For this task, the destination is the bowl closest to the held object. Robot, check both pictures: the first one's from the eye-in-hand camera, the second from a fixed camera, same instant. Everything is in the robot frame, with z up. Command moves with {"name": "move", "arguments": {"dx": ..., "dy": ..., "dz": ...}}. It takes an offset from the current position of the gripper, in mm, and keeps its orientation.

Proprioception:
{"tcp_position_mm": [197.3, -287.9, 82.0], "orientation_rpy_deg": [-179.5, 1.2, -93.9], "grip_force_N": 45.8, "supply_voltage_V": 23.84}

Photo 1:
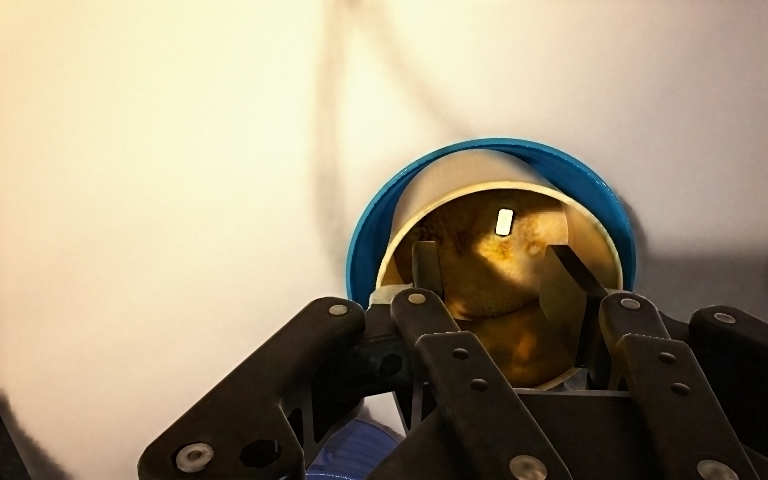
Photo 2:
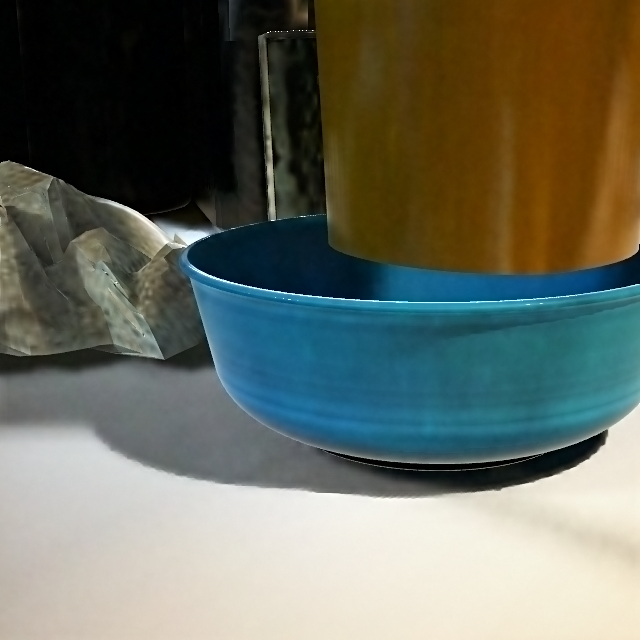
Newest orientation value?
[-179.5, 1.2, -93.9]
